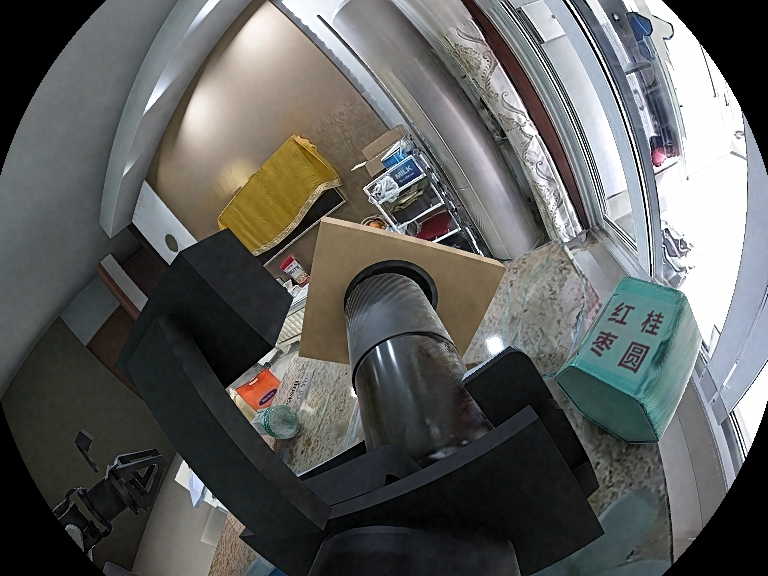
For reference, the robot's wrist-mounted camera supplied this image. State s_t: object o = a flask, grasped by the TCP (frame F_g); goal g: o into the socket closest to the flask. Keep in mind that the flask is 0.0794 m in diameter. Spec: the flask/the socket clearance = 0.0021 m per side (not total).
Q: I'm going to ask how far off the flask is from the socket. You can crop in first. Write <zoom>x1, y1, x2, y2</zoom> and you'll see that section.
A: <zoom>200, 150, 570, 520</zoom>
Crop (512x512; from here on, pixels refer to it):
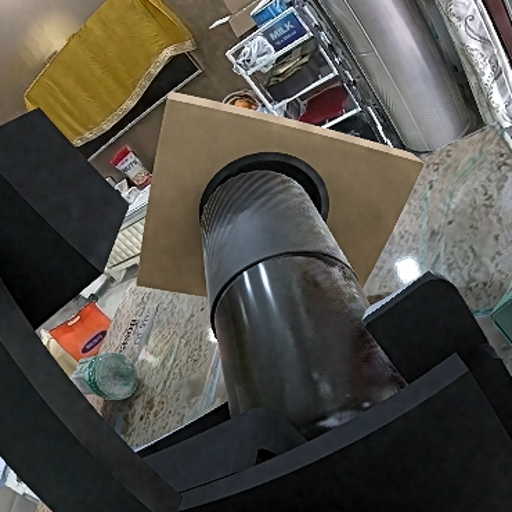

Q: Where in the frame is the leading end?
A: (258, 223)

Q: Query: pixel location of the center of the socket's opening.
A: (265, 213)

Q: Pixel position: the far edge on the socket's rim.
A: (276, 257)

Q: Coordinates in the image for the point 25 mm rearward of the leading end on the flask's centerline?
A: (264, 242)

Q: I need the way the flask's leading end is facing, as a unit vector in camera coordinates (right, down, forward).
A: [-0.15, -0.41, 0.90]

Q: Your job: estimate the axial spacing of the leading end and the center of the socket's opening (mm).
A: 10.8

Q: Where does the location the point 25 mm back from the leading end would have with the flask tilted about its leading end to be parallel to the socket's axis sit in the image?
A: (263, 244)

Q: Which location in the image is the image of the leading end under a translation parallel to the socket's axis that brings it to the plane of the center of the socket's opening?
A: (256, 215)

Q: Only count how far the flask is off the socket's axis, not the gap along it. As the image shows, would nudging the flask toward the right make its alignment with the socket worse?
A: No

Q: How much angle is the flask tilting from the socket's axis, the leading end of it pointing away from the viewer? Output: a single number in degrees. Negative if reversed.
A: 2

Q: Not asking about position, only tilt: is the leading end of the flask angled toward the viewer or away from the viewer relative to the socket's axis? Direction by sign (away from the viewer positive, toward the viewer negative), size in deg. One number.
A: 2

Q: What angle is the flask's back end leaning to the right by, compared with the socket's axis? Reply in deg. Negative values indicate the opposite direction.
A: 3

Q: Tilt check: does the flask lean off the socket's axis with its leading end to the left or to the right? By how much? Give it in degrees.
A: 3 degrees left
